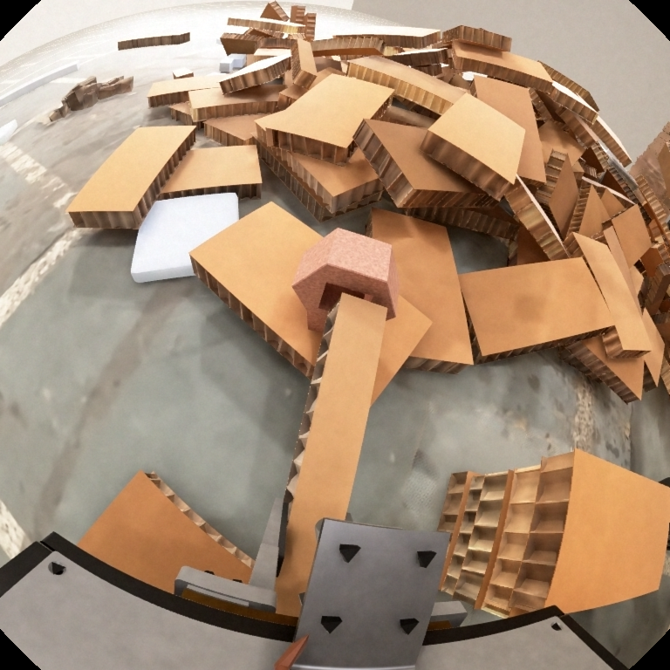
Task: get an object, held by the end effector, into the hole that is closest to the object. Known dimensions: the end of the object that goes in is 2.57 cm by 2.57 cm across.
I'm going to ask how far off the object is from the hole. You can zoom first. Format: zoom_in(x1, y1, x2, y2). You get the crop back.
zoom_in(240, 260, 480, 500)
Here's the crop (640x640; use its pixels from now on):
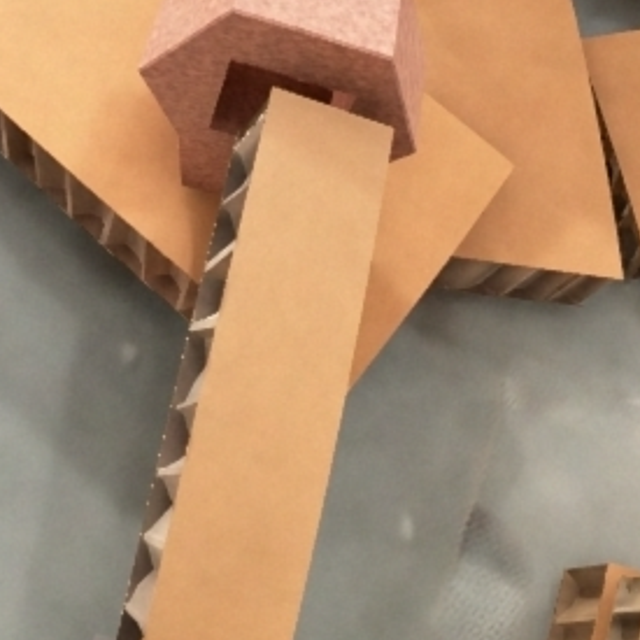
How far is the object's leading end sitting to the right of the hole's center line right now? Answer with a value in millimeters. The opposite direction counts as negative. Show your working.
Leading end at (312, 129), hole at (279, 113)
Gap along the axis ≈ 4.1 mm
Pushed straight in, it lands at (315, 114)
Its miss has a component of 35.7 px to the right
Scale that way ≈ 4.74 px/mm
Offset = 35.7 / 4.74 = 7.5 mm
Final answer: 7.5
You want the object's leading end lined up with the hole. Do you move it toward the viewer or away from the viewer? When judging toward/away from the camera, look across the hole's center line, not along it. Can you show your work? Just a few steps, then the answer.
Leading end at (312, 129), hole at (279, 113)
Gap along the axis ≈ 4.1 mm
Pushed straight in, it lands at (315, 114)
Its miss has a component of 6.2 px toward the viewer
Scale that way ≈ 2.76 px/mm
Offset = 6.2 / 2.76 = 2.2 mm
Final answer: Away
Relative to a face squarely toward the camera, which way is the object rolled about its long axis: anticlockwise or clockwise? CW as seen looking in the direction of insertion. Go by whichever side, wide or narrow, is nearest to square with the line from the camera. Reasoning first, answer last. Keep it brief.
Across its leading end, its midline runs from (254, 110) to (368, 148)
Square to the camera, that would run from (251, 117) to (372, 142)
So it's rolled about 15° clockwise
Final answer: Clockwise
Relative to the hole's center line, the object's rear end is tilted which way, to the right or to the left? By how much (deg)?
1° left
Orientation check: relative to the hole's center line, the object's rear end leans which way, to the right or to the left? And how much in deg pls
1° left
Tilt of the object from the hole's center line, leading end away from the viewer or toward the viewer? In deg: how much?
10° toward
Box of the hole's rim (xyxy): [208, 58, 357, 160]
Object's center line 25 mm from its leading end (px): (288, 243)
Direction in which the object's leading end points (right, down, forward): [0.21, -0.92, 0.32]
